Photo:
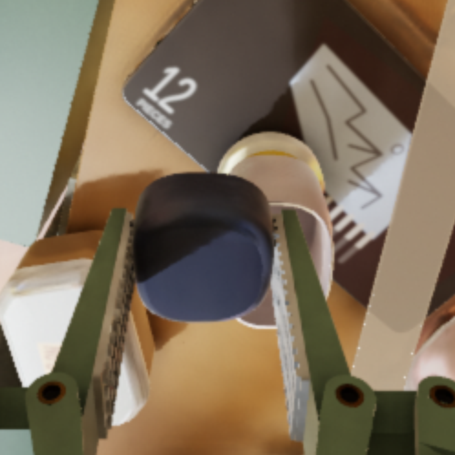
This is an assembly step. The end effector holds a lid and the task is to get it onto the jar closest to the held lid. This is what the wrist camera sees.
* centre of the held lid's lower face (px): (203,232)
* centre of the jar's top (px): (278,267)
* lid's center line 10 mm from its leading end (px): (204,257)
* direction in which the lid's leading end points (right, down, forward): [-0.01, -0.68, 0.73]
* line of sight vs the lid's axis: 53°
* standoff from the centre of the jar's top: 18 mm
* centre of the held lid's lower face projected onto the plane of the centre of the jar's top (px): (205,208)
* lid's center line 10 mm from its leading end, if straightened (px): (202,248)

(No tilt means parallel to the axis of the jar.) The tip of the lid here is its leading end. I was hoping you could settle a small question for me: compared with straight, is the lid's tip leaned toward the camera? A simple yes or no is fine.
Yes

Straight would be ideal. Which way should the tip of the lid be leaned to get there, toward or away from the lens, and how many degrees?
Away from the lens, 24°

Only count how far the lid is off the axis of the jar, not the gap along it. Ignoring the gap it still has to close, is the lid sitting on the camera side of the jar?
Yes

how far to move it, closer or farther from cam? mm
farther, 25 mm
